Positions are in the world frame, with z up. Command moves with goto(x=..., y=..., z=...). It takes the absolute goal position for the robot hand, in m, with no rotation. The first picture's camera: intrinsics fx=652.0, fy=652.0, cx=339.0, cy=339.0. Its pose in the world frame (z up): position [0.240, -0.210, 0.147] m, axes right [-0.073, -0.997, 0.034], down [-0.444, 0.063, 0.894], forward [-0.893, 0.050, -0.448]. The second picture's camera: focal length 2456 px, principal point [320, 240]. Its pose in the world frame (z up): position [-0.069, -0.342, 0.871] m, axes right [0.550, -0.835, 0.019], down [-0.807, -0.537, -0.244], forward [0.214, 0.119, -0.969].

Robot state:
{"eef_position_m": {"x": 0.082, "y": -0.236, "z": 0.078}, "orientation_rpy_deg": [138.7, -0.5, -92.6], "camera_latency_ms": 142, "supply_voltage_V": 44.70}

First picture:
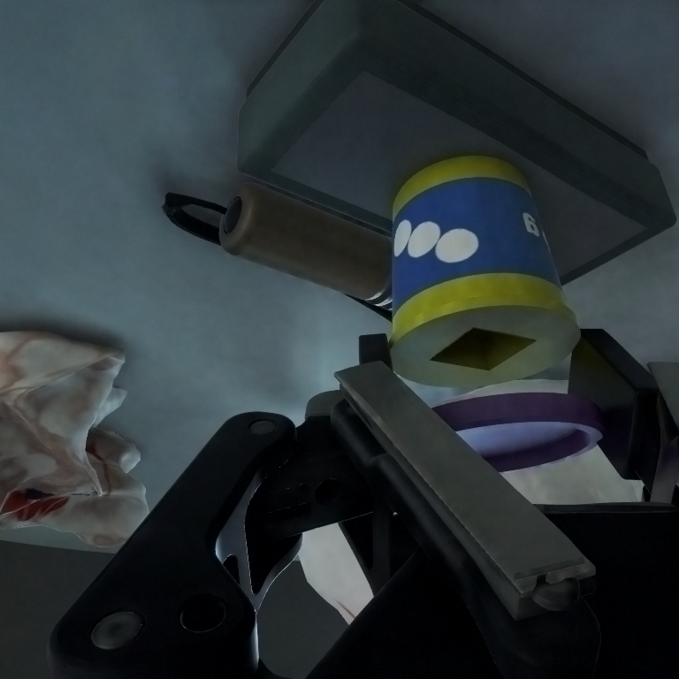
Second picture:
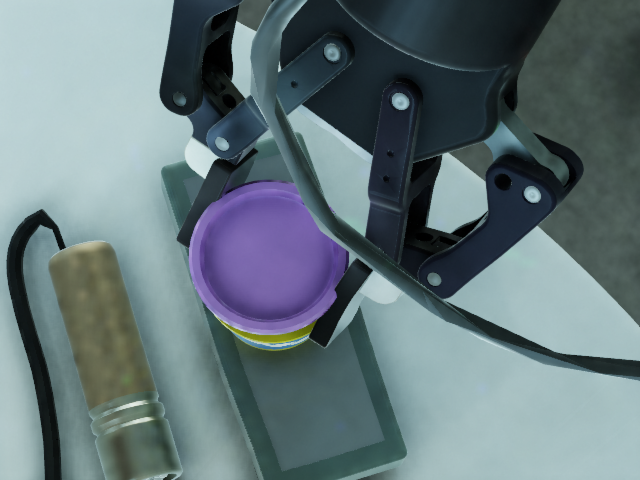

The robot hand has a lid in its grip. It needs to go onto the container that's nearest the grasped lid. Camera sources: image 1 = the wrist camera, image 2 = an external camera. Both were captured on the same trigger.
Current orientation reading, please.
[138.7, -0.5, -92.6]

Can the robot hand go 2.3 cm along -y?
goto(x=0.082, y=-0.259, z=0.078)

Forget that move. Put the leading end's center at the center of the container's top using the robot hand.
goto(x=0.083, y=-0.237, z=0.058)
